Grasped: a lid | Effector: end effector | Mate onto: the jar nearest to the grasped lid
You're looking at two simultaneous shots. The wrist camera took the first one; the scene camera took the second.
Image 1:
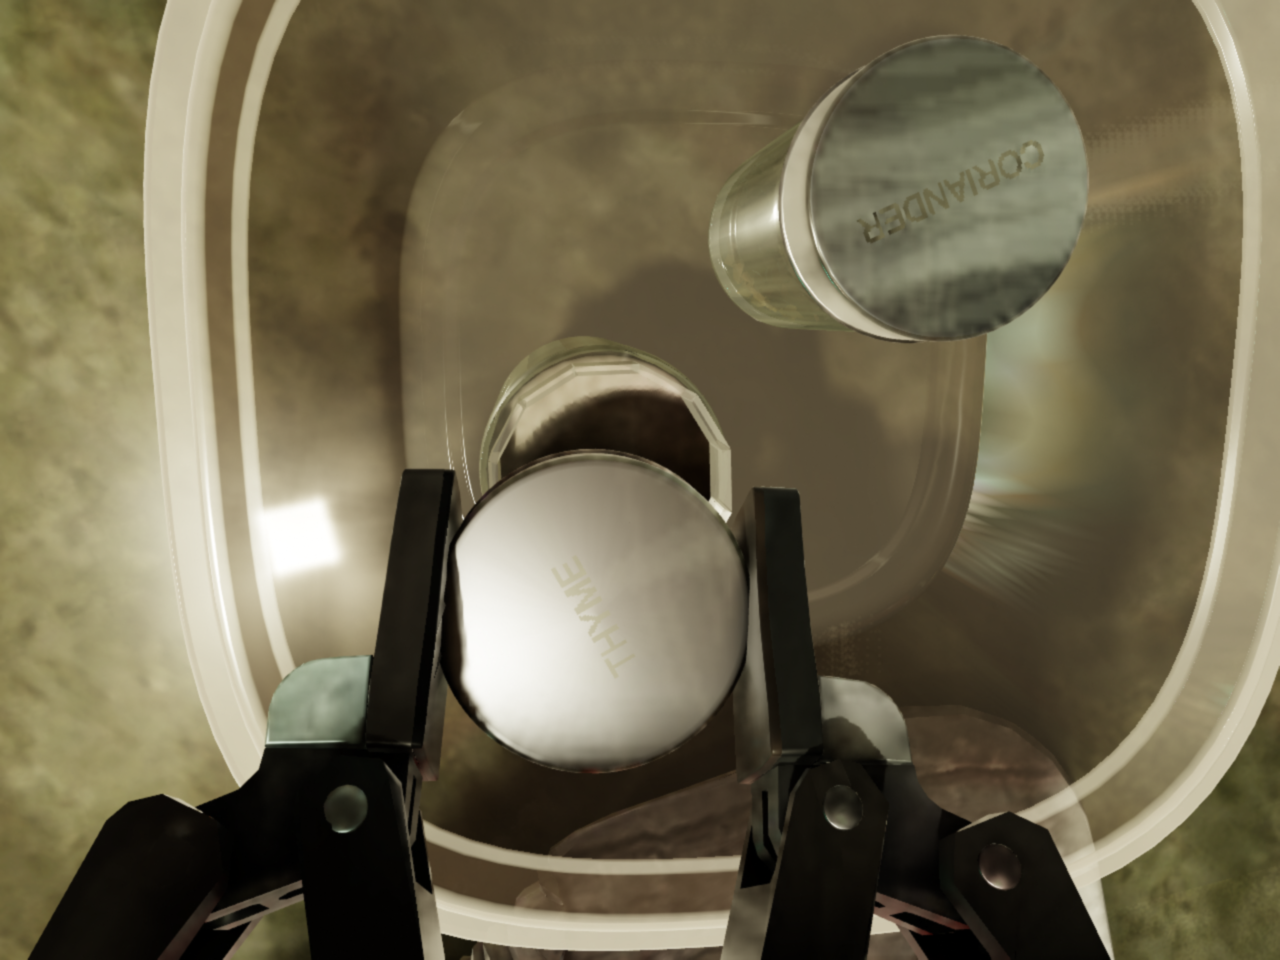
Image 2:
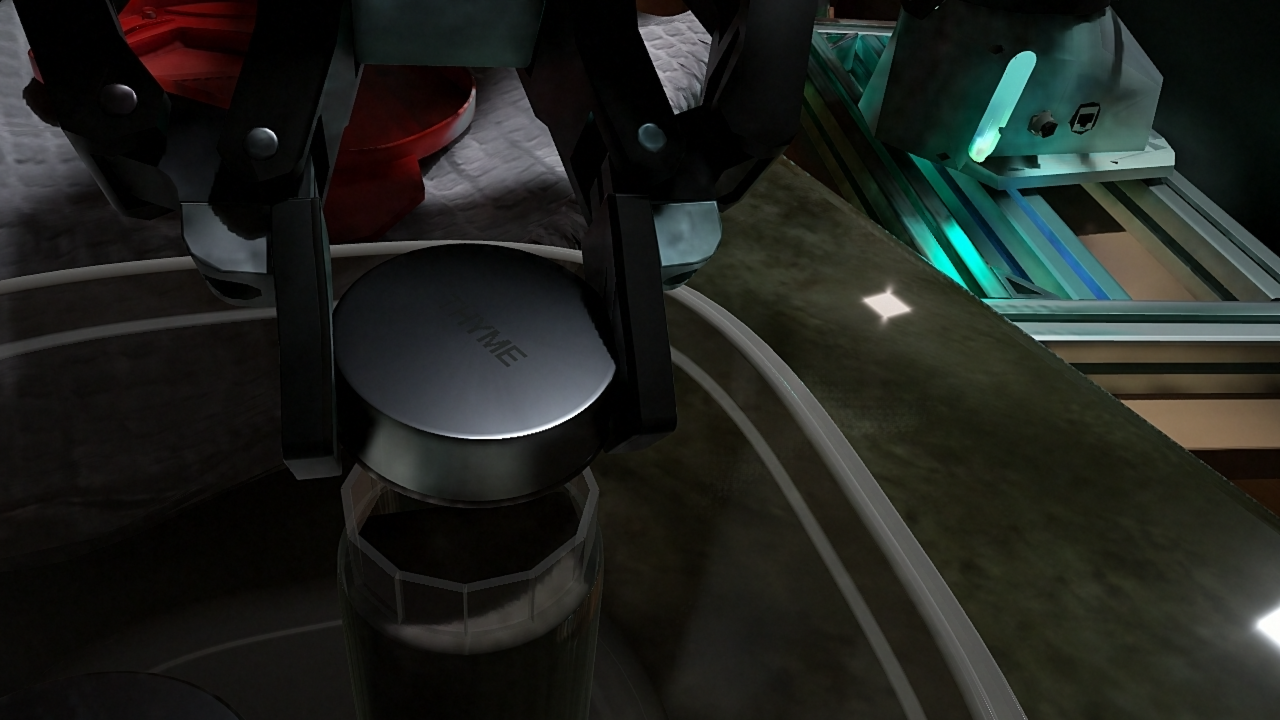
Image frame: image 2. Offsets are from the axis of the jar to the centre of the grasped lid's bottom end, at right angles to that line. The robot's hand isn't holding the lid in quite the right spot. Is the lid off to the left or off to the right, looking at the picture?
It's off to the right.
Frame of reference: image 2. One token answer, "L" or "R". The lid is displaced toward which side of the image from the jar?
R
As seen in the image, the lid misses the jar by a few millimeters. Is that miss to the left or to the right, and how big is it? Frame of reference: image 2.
To the right, 0.7 mm
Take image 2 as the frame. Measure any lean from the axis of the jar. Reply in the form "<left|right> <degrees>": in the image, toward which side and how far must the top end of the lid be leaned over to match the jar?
left 3
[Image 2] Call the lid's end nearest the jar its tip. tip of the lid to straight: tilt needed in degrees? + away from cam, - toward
-7°
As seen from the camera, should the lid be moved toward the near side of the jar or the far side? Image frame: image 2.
near
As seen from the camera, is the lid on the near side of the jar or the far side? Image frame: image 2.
far
